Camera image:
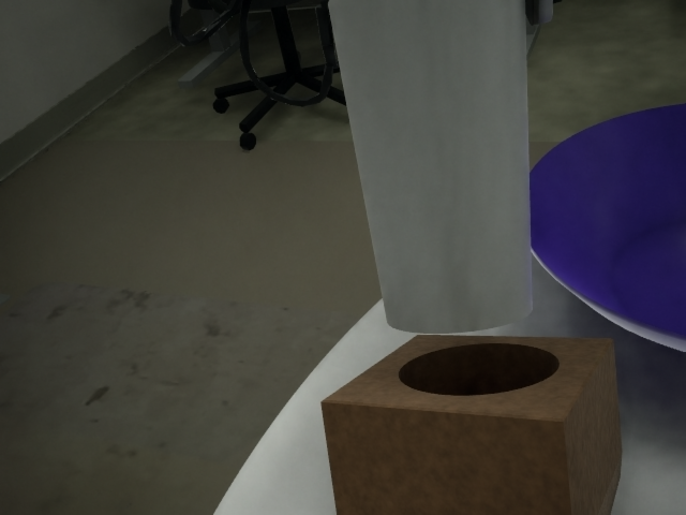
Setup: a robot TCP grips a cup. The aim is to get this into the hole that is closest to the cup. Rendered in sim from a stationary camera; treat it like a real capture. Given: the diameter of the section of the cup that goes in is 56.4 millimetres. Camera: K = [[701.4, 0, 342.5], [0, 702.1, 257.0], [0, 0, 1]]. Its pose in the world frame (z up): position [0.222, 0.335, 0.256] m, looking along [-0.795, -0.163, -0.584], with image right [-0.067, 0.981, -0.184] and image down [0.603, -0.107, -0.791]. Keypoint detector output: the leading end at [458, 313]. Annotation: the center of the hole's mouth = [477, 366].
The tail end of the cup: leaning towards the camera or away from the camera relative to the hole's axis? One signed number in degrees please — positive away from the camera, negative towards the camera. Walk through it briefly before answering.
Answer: If it were straight, the cup would be seen about 76° from end-on
It's seen about 76° from end-on
Its tail end leans 76 - 76 = 0°
Final answer: 0
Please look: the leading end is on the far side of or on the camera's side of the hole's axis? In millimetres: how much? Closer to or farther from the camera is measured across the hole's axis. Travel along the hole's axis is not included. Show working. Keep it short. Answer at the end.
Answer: Leading end at [458, 313], hole at [477, 366]
Gap along the axis ≈ 20.2 mm
Pushed straight in, it lands at [464, 367]
Its miss has a component of 0.6 px away from the camera
Scale that way ≈ 0.87 px/mm
Offset = 0.6 / 0.87 = 0.7 mm
Final answer: far side, 0.7 mm
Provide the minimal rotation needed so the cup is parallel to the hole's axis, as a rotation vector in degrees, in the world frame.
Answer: [0, 0, 0]
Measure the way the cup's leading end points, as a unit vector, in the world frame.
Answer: [0.47, -0.01, -0.88]
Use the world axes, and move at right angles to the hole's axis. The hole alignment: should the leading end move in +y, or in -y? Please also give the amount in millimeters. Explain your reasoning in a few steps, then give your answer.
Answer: Move right ≈ 4.6 mm, along [0.00, 1.00, 0.00]
Move away from the camera ≈ -0.7 mm, along [-0.88, 0.00, -0.47]
y: 4.6 × 1.0 + -0.7 × 0.0 = 4.6 mm
Final answer: +y, 4.6 mm
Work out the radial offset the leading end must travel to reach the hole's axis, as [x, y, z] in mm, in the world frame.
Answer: [0.6, 4.6, 0.3]
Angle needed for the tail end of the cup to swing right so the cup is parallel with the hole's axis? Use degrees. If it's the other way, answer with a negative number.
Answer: 0
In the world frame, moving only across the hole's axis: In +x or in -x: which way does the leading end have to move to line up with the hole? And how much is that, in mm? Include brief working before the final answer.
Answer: Move right ≈ 4.6 mm, along [0.00, 1.00, 0.00]
Move away from the camera ≈ -0.7 mm, along [-0.88, 0.00, -0.47]
x: 4.6 × 0.0 + -0.7 × -0.88 = 0.6 mm
Final answer: +x, 0.6 mm
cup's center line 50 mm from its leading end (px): [443, 175]
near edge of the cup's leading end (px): [459, 332]
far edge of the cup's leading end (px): [457, 298]
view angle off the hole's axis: 72°
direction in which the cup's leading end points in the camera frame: [0.12, 0.98, 0.14]
